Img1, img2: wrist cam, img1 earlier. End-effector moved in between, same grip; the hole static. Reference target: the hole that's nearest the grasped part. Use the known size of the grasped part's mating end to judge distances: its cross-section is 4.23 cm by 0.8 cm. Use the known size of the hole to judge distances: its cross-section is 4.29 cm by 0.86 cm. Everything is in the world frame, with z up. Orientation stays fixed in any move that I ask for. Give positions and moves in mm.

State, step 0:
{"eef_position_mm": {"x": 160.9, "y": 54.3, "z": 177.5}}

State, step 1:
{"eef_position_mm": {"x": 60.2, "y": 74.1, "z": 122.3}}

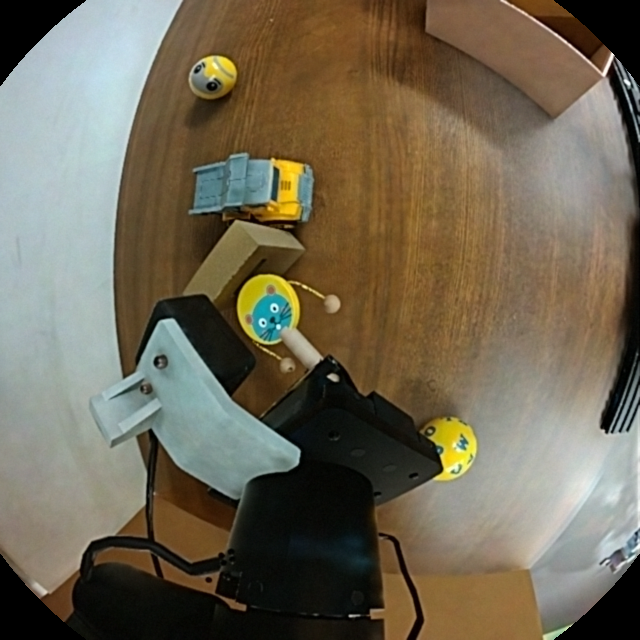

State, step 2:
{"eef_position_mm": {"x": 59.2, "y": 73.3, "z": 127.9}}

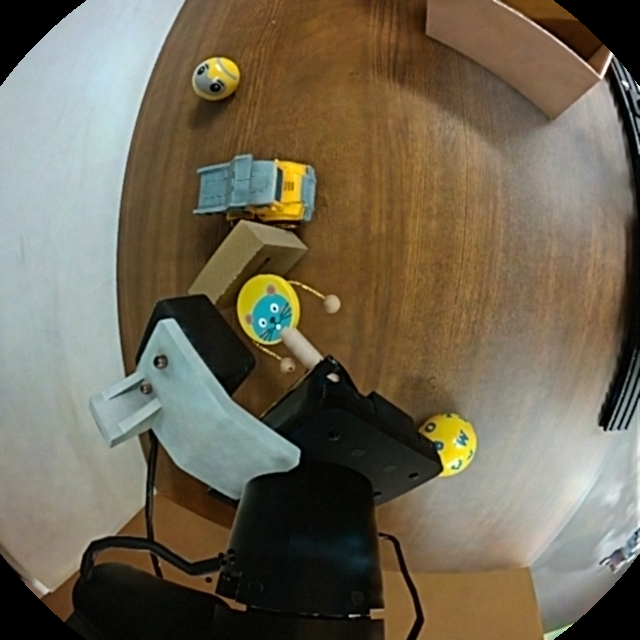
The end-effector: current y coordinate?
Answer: 73.3 mm
